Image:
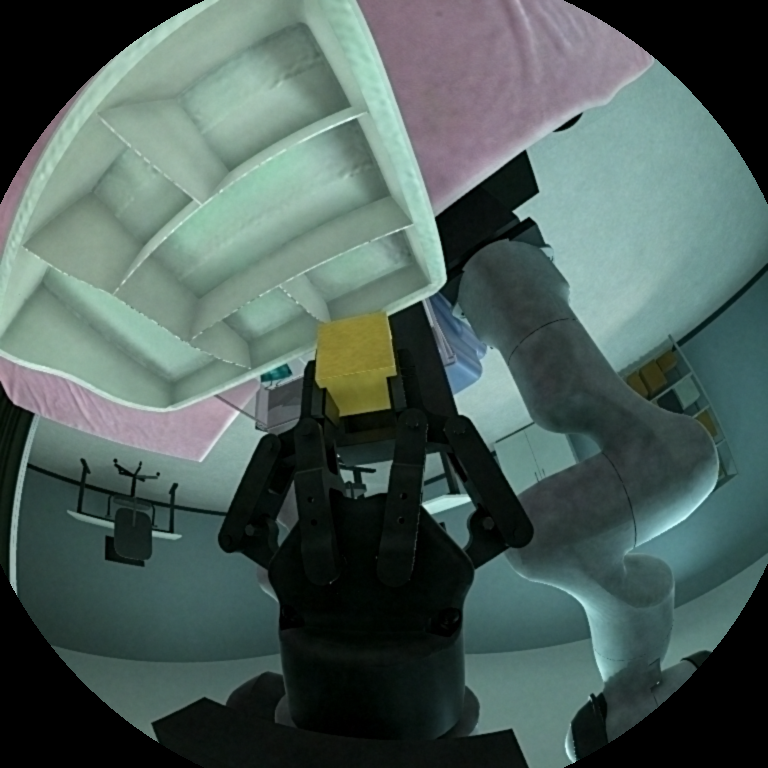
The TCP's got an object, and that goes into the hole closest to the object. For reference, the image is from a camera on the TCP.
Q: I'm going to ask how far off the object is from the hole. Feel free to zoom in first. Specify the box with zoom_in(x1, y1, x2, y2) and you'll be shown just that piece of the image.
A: zoom_in(280, 320, 450, 490)
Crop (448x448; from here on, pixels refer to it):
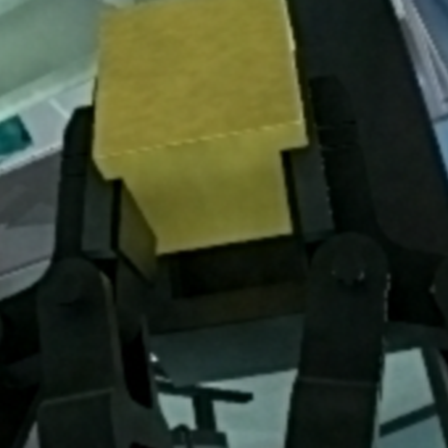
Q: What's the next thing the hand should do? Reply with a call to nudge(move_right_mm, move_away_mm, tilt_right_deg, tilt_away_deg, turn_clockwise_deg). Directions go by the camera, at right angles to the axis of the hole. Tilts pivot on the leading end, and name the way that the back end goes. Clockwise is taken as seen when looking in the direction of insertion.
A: nudge(0.5, -0.3, 5, -2, -2)
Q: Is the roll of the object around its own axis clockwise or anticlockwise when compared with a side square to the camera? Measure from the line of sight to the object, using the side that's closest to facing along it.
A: Clockwise
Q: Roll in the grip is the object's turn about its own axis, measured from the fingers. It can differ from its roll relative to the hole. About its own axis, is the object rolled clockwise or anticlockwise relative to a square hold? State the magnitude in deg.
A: Anticlockwise, 4°
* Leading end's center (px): [231, 169]
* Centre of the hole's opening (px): [243, 216]
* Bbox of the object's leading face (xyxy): [150, 91, 324, 255]
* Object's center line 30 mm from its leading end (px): [198, 79]
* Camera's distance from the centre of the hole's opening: 17.9 cm
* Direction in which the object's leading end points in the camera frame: [0.15, 0.54, 0.83]
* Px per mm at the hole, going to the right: 4.3
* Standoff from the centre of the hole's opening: 20.0 mm
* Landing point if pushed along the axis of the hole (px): [241, 215]
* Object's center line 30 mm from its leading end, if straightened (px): [212, 79]
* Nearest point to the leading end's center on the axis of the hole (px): [233, 169]
